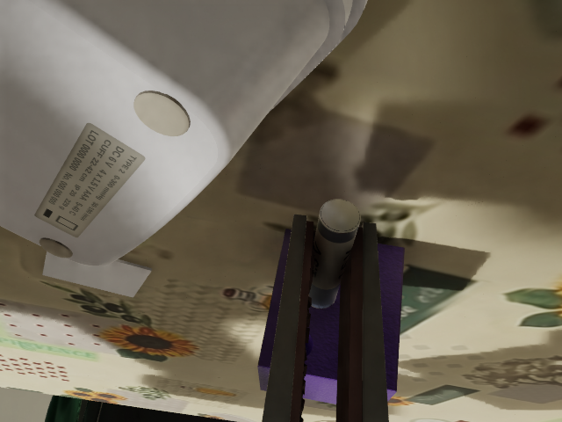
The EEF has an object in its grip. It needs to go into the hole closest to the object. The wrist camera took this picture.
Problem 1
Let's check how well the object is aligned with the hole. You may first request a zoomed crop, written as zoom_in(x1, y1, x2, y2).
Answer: zoom_in(210, 190, 400, 380)
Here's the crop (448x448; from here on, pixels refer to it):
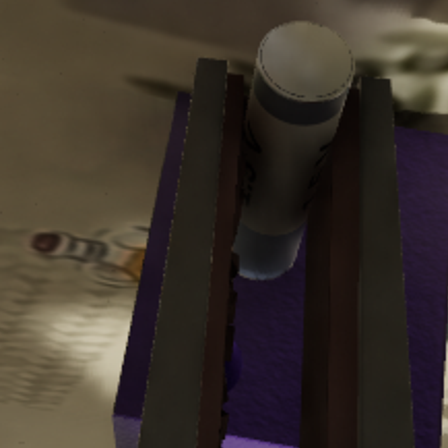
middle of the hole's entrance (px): [207, 362]
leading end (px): [257, 250]
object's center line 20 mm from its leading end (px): [276, 175]
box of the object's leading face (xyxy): [219, 216, 295, 285]
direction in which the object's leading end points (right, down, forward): [-0.05, 0.59, 0.81]
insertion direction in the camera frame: [-0.01, 0.53, 0.85]
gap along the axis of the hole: 30 mm
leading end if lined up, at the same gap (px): [215, 292]
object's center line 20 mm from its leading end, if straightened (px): [269, 186]
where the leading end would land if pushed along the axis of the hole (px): [243, 324]

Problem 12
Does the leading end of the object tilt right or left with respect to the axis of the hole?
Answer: left

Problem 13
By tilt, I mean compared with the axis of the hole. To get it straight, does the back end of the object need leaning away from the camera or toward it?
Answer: Toward the camera

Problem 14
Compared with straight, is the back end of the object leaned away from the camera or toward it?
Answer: Away from the camera

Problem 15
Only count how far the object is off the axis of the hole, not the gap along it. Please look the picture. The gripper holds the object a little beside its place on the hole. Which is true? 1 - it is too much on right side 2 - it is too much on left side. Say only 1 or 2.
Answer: 1

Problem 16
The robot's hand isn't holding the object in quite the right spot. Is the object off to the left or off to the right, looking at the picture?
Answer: It's off to the right.

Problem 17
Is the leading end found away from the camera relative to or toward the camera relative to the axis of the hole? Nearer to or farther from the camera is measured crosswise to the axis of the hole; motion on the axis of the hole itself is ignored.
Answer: away
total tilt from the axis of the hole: 5°
